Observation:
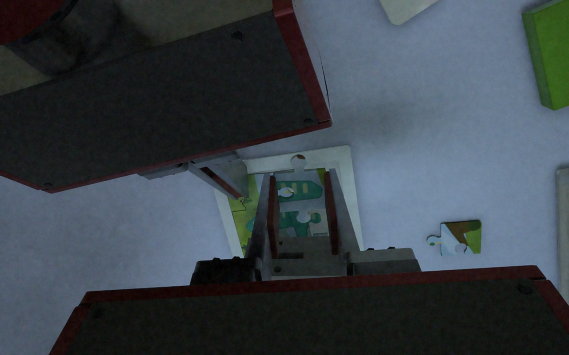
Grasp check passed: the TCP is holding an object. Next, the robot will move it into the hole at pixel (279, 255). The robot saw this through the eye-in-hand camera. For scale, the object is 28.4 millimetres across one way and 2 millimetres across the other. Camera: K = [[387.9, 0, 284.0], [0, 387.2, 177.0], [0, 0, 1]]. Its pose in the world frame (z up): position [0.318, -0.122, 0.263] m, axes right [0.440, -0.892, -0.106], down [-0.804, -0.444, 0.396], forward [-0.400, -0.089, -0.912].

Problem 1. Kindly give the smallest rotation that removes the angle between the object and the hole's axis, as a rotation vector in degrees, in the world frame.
[-1, 0, 1]

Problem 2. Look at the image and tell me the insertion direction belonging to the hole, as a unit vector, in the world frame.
[-0.82, -0.51, -0.26]

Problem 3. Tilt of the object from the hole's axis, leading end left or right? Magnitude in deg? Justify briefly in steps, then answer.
Leading end at (303,221)
30 mm back along its center line: (300,183)
If it were straight, that would be at (299,183)
The difference has a component of 1.2 px right
At about 1.8 px/mm, that's 1.2 / 1.8 = 0.7 mm
Its back end leans asin(0.7 / 30) = 1° that way, so its leading end points left
So: 1° left

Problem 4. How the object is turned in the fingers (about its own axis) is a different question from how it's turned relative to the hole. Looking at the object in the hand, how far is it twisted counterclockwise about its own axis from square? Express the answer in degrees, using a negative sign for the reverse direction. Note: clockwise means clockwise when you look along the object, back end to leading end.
1

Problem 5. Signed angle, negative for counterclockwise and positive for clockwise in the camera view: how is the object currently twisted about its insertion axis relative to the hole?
-6°

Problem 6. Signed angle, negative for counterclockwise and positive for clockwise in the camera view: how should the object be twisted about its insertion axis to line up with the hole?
6°

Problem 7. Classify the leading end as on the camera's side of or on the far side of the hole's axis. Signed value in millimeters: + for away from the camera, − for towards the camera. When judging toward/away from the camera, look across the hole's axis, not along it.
0.6

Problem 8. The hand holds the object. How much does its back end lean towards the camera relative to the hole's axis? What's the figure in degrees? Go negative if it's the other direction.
1

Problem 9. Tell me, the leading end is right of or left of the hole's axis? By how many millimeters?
18.6 mm right

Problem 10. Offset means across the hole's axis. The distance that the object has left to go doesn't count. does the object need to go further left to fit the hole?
yes
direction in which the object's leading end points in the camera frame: [0.10, 0.78, 0.62]
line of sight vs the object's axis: 45°
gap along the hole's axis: 26.1 mm
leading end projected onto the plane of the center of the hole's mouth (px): (307,250)
